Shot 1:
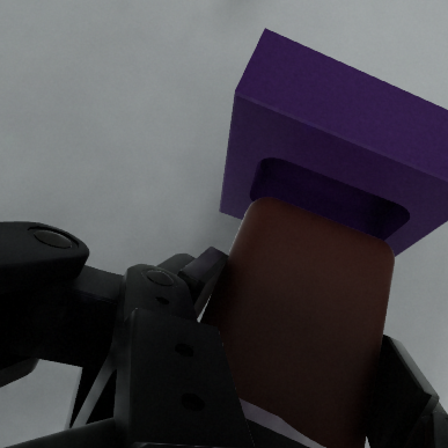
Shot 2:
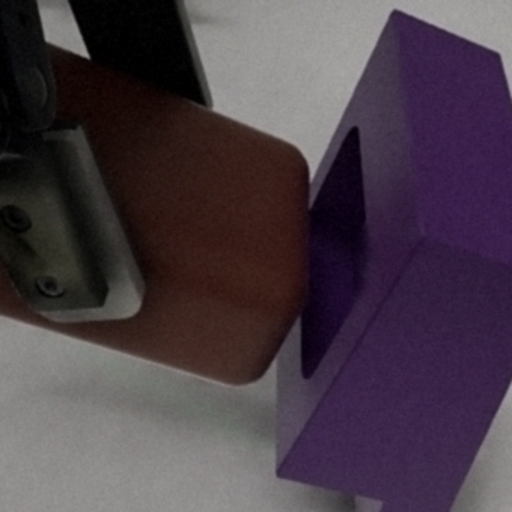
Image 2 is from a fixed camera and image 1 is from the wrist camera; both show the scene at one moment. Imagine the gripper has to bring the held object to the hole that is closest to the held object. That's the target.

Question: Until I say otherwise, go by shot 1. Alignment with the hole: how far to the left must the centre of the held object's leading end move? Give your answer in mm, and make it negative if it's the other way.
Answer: -0.2

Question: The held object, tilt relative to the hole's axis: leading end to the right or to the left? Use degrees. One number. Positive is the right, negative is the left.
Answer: +1.2

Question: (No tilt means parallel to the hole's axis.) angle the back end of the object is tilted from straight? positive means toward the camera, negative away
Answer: +2.3°

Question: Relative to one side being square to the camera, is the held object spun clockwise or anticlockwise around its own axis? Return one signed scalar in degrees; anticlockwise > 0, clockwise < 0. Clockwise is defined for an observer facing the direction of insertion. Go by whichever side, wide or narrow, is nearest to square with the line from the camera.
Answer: -10.0

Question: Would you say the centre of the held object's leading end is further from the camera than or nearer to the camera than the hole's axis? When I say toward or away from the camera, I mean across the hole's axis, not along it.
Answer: further

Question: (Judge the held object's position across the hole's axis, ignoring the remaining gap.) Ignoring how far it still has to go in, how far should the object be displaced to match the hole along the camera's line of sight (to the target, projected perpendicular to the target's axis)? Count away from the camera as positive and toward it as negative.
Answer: -8.4 mm
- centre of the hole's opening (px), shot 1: (326, 207)
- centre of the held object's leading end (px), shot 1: (318, 232)
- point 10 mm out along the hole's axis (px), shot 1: (319, 230)
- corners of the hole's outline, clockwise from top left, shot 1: (261, 150), (419, 212), (373, 248), (246, 203)
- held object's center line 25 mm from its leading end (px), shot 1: (301, 293)
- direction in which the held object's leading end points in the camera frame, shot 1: [0.24, -0.84, 0.49]
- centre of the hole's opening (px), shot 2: (329, 250)
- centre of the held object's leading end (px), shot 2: (289, 273)
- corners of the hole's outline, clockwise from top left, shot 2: (357, 111), (370, 276), (301, 394), (299, 231)
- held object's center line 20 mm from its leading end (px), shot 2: (204, 243)
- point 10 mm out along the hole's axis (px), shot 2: (287, 237)
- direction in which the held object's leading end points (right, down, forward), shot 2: [0.91, 0.25, 0.34]
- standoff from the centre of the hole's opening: 6.6 mm
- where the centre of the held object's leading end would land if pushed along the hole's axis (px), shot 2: (315, 281)
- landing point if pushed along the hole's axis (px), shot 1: (322, 217)
